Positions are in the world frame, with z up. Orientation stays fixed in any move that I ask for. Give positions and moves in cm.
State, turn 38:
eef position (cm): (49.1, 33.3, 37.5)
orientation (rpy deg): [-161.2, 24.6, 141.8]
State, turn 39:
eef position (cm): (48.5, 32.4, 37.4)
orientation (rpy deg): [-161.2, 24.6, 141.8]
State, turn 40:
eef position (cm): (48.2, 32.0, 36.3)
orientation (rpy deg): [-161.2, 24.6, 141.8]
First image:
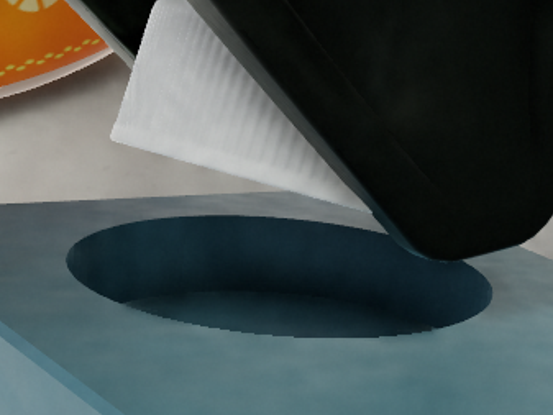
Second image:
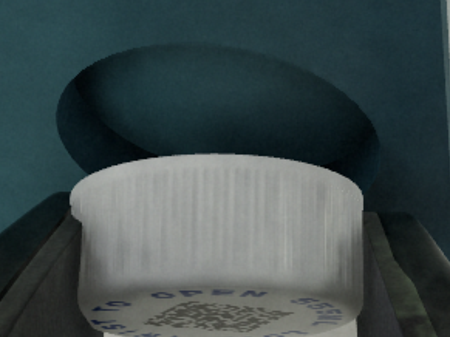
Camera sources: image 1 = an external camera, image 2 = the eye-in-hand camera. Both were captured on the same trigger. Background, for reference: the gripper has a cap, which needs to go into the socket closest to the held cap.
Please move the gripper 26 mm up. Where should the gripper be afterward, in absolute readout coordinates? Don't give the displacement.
(48.2, 32.0, 38.9)
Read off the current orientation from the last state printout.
[-161.2, 24.6, 141.8]
